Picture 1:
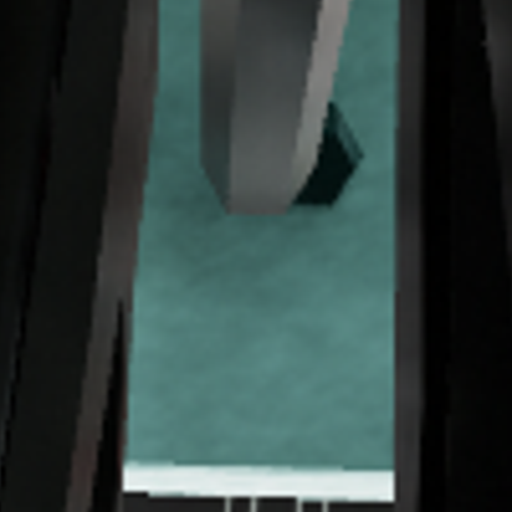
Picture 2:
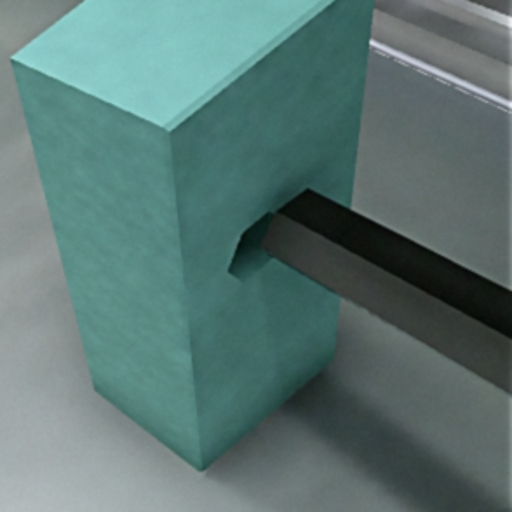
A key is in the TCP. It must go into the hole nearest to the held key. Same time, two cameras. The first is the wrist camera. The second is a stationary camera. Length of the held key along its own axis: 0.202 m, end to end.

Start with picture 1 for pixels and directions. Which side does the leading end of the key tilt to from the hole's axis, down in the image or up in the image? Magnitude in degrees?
Up, 1°

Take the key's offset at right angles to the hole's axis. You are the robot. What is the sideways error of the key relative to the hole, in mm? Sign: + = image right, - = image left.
-4 mm

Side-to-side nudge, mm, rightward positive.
4 mm

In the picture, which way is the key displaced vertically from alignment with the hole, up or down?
Down

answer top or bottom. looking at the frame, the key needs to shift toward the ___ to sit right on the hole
top

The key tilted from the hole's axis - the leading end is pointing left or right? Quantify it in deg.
Left, 3°

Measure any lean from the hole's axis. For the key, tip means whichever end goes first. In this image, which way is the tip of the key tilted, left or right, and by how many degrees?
Left, 3 degrees
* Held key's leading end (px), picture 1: (257, 166)
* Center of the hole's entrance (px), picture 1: (303, 154)
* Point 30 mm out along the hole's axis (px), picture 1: (292, 70)
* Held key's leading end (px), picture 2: (291, 224)
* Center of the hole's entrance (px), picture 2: (258, 246)
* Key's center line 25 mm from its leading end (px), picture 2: (506, 342)
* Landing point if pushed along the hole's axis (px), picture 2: (280, 219)
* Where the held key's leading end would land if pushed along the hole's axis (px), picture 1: (258, 169)
